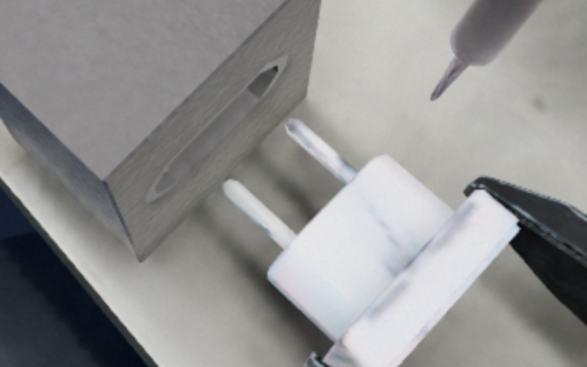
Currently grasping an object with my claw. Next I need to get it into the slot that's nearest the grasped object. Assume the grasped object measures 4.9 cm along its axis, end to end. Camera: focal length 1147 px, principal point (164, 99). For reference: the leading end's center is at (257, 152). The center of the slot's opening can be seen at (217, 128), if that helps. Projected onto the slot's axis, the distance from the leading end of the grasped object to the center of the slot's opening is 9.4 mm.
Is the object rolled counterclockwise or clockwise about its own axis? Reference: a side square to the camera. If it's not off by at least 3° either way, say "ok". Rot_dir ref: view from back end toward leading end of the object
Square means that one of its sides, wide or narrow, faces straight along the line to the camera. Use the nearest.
Clockwise

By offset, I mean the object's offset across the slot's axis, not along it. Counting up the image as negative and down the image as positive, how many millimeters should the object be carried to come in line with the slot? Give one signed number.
+2.0 mm

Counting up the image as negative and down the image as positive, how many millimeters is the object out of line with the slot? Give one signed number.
-2.0 mm

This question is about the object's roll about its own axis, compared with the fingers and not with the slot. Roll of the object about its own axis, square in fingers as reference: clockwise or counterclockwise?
Clockwise
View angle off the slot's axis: 77°
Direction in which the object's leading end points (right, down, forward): [-0.71, -0.65, 0.27]
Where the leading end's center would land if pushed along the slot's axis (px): (224, 122)
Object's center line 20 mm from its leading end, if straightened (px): (329, 217)
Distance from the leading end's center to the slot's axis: 2.0 mm
